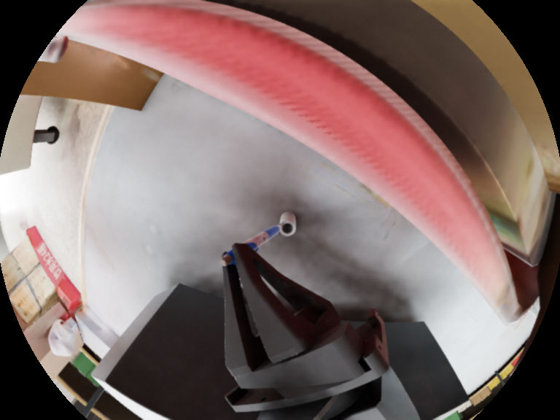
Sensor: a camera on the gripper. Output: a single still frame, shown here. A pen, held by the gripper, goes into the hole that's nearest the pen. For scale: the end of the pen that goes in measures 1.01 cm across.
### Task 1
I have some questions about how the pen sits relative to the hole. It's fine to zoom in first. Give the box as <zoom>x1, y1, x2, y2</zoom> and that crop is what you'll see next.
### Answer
<zoom>240, 160, 340, 260</zoom>
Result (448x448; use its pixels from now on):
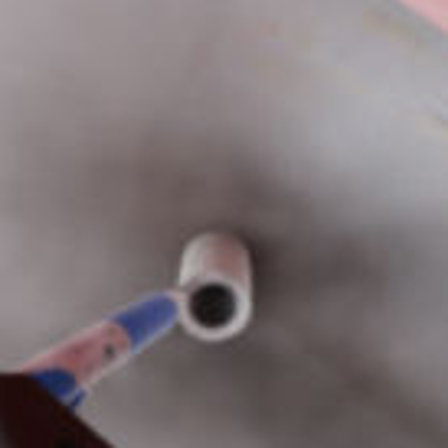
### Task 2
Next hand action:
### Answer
Swing the pen's tail end 12 degrees to the right and 9 degrees away from the viewer, pivoting on its leading end. Shift the pen 9.4 mm to the right and 2.2 mm away from the viewer. Then slide it straight in.
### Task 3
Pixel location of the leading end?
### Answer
(180, 298)
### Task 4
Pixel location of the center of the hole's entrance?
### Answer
(213, 306)
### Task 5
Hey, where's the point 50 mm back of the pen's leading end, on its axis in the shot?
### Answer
(125, 334)
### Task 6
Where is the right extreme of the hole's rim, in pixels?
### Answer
(235, 308)
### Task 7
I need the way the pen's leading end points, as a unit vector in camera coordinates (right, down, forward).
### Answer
[0.25, -0.08, 0.97]
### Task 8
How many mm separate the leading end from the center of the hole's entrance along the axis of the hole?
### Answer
Unclear from this far: probably 0 to 9 mm. A closer look would help.
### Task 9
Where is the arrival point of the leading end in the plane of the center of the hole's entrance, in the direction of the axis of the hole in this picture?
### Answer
(180, 294)
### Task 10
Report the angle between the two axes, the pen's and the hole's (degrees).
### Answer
15 degrees
